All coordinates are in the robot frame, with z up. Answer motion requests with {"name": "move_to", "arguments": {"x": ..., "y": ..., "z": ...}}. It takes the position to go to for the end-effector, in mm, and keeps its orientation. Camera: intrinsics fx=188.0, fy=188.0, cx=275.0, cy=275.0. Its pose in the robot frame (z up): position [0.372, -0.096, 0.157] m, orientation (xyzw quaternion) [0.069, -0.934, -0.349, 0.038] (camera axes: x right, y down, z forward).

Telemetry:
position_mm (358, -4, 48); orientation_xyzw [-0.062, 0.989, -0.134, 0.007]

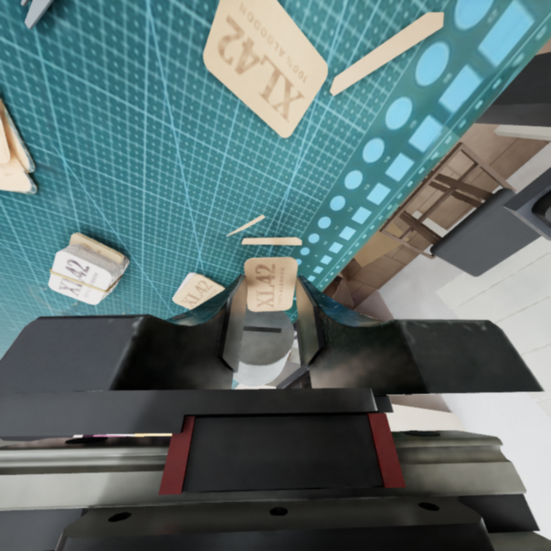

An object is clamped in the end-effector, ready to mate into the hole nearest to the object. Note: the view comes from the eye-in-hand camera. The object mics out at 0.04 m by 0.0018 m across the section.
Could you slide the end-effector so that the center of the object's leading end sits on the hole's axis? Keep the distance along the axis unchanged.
{"name": "move_to", "arguments": {"x": 366, "y": -4, "z": 58}}
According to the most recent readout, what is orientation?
[-0.062, 0.989, -0.134, 0.007]
